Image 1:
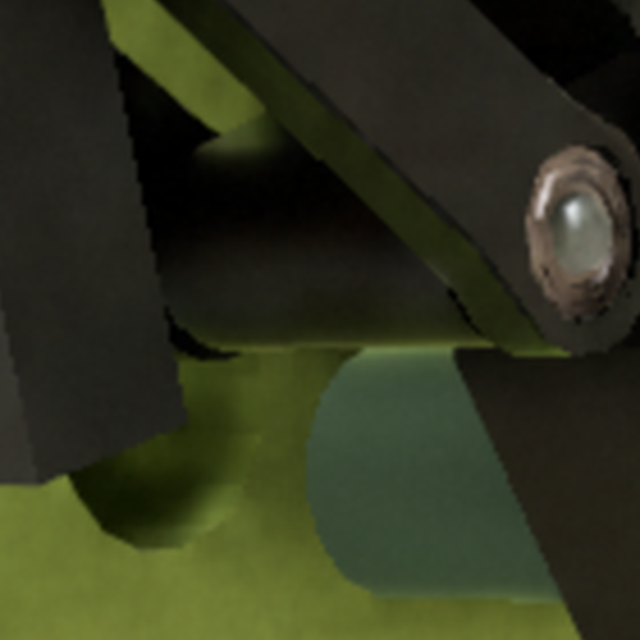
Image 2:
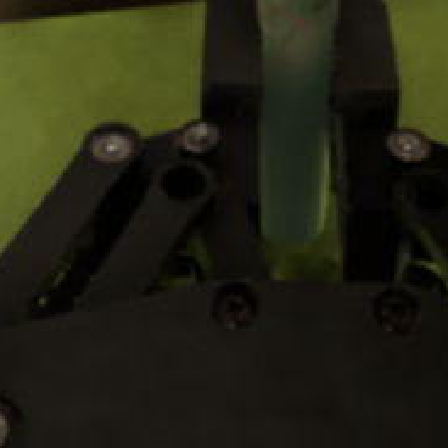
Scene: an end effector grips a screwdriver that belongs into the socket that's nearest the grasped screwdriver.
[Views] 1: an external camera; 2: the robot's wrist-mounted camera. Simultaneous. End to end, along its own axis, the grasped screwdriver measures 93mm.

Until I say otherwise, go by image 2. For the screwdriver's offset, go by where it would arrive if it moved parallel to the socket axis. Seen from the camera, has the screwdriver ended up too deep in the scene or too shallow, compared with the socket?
Too deep
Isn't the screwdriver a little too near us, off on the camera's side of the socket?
No
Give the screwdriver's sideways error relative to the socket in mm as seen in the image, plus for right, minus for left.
-3.2 mm
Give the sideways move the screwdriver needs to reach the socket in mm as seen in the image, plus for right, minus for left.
+3.2 mm
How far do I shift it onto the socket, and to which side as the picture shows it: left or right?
3.2 mm to the right
